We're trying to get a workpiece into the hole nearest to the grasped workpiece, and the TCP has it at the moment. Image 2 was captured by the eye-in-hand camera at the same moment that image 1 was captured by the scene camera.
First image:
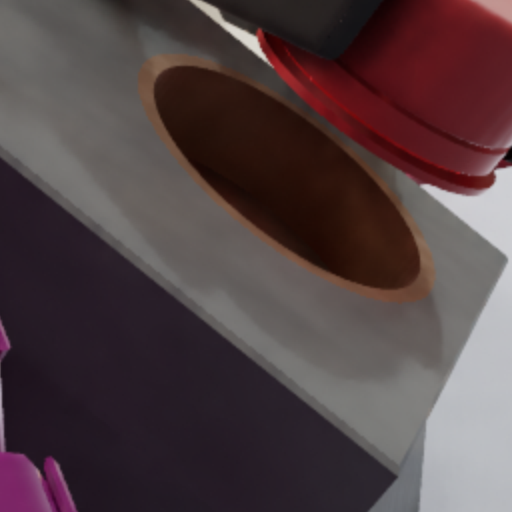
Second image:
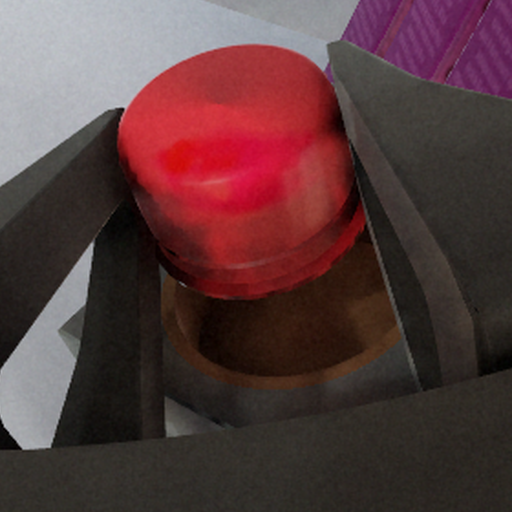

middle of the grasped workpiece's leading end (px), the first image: [371, 111]
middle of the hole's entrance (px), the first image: [289, 175]
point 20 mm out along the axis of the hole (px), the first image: [390, 47]
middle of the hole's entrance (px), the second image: [295, 274]
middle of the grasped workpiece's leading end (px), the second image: [259, 212]
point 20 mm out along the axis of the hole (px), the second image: [261, 179]
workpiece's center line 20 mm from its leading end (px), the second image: [221, 110]
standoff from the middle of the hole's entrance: 12.6 mm
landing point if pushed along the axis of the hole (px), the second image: [280, 269]
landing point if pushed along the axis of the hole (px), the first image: [308, 190]
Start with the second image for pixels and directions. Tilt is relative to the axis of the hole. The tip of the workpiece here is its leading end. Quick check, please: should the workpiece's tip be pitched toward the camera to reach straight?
Yes
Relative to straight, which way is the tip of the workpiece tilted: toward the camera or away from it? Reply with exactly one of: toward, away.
away
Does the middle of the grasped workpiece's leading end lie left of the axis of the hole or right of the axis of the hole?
left
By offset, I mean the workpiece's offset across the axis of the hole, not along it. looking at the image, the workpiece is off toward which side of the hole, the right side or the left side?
the left side
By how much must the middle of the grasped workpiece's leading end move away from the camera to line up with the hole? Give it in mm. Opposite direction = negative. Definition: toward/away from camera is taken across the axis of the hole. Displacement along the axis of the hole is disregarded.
-2.2
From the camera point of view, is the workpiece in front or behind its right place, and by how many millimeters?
Behind, 2.2 mm
